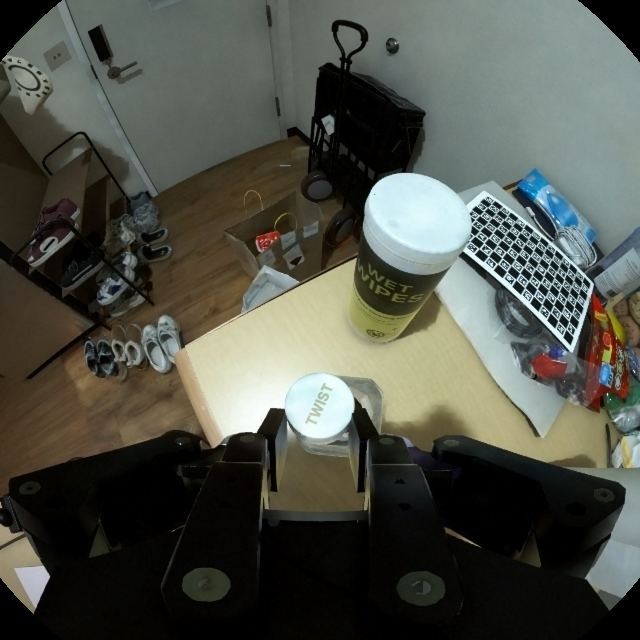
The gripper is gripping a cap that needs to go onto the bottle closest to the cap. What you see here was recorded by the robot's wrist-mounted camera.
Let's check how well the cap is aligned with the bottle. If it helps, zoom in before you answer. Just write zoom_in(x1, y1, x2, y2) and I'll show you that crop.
zoom_in(220, 340, 390, 510)
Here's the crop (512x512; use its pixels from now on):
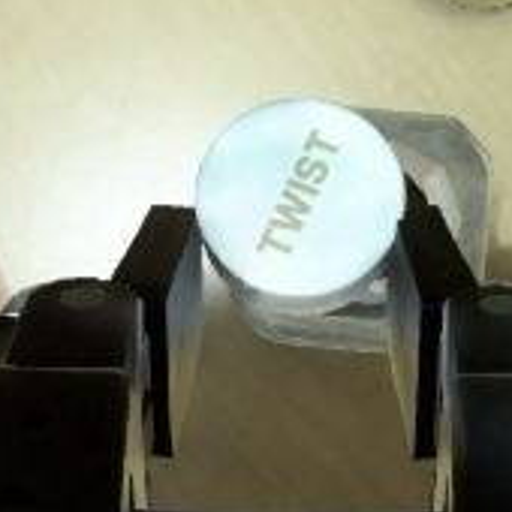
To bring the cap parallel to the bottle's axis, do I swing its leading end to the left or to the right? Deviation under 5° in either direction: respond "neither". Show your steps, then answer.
Leading end at (301, 221)
20 mm back along its center line: (298, 198)
If it were straight, that would be at (300, 215)
The difference has a component of 2.2 px to the left
At about 7.13 px/mm, that's 2.2 / 7.13 = 0.3 mm
Its tail end leans asin(0.3 / 20) = 1° that way, so its leading end points to the right
So: neither
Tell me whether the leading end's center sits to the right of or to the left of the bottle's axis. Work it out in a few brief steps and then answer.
Leading end at (301, 221), bottle at (384, 216)
Gap along the axis ≈ 6.0 mm
Pushed straight on, it lands at (301, 222)
Its miss has a component of 83.1 px to the left
Scale that way ≈ 5.88 px/mm
Offset = 83.1 / 5.88 = 14.1 mm
So: left
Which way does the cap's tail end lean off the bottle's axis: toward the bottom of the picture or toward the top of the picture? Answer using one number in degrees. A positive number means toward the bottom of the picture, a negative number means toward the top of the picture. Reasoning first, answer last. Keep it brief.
Leading end at (301, 221)
20 mm back along its center line: (298, 198)
If it were straight, that would be at (300, 215)
The difference has a component of 17.7 px toward the top of the picture
At about 7.0 px/mm, that's 17.7 / 7.0 = 2.5 mm
Its tail end leans asin(2.5 / 20) = 7° that way, so its leading end points toward the bottom of the picture
So: -7
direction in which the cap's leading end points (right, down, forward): [0.02, 0.48, 0.88]
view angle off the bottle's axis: 6°
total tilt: 7°
